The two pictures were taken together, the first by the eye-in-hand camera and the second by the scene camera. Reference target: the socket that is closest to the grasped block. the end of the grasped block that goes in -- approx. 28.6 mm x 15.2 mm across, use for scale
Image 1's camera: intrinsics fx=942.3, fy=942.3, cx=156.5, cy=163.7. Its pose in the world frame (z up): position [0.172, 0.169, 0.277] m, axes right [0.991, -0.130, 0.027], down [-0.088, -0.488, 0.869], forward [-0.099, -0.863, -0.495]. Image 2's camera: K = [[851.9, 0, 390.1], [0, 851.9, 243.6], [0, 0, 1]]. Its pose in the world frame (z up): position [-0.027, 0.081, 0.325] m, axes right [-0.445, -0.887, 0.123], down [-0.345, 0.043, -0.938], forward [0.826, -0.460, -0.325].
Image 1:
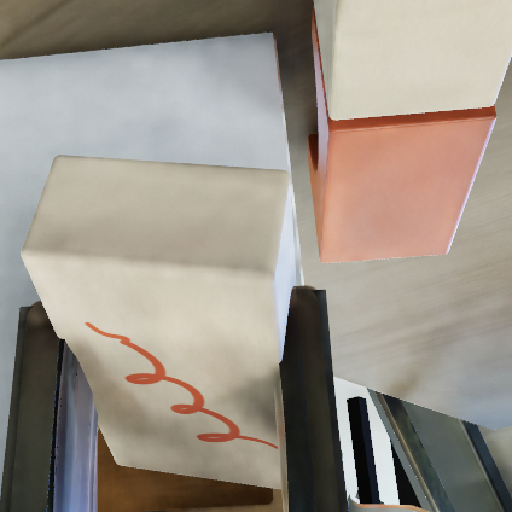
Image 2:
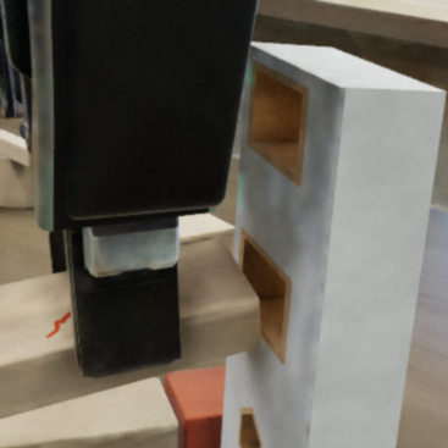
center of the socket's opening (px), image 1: (173, 452)
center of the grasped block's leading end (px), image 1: (210, 433)
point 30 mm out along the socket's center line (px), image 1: (148, 403)
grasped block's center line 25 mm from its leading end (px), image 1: (192, 359)
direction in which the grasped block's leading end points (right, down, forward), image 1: [0.15, 0.63, 0.76]
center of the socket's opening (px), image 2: (261, 292)
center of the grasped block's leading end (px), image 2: (241, 290)
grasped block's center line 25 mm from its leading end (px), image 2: (140, 315)
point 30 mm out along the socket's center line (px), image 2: (135, 301)
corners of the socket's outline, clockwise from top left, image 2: (244, 237), (286, 283), (280, 352), (240, 300)
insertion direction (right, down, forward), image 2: [0.89, -0.04, 0.46]
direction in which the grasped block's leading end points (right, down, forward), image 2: [0.89, -0.21, 0.41]
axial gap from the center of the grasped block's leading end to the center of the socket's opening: 2.9 mm
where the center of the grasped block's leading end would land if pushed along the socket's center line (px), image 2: (252, 289)
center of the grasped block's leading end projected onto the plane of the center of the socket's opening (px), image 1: (211, 437)
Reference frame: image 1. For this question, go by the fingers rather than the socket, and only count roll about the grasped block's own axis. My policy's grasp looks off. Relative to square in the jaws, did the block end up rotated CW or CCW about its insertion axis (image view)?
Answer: CW
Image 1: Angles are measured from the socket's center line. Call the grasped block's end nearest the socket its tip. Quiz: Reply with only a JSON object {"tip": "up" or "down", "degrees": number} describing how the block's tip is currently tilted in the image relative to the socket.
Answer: {"tip": "down", "degrees": 10.2}
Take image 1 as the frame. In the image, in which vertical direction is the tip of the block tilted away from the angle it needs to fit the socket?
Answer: Down
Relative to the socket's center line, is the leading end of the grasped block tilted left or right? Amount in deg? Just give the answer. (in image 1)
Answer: 1.1° right
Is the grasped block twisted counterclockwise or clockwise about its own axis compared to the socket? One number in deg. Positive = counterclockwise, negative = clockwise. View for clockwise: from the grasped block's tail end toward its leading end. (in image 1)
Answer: -12.3
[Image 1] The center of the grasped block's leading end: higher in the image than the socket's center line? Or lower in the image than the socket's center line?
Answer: higher
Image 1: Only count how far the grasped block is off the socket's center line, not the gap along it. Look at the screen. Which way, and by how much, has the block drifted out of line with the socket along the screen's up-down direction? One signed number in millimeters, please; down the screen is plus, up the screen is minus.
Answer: -2.2 mm
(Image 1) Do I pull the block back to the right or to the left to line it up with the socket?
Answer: left
